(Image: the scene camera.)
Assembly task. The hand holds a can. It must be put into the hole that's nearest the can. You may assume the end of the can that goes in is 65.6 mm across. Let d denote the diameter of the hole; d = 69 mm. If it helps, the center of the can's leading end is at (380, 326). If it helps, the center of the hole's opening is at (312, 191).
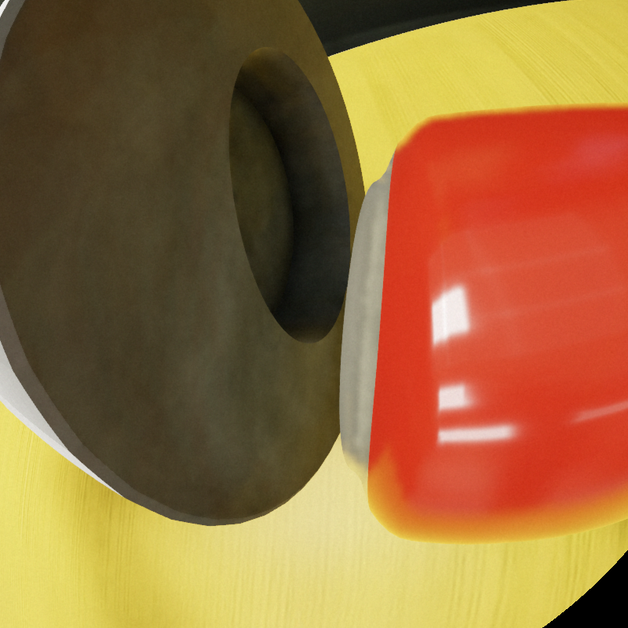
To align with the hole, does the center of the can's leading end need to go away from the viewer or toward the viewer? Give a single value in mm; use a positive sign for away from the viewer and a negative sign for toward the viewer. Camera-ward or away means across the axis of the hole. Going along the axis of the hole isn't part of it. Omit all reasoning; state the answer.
17.6
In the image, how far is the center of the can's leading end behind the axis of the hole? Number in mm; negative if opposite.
-17.6
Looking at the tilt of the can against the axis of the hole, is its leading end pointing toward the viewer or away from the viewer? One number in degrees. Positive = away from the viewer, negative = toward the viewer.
2
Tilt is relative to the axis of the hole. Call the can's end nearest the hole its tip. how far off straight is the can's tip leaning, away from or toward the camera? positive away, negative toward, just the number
+2°
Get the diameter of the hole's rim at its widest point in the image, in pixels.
299
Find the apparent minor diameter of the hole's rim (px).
112
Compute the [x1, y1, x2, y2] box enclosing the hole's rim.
[229, 47, 350, 343]
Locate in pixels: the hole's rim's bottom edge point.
(323, 338)
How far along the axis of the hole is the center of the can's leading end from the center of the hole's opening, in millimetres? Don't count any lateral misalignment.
16.7 mm
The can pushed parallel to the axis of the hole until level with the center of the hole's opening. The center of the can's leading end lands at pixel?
(291, 326)
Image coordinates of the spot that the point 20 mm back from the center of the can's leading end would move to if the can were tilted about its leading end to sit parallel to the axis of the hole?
(497, 319)
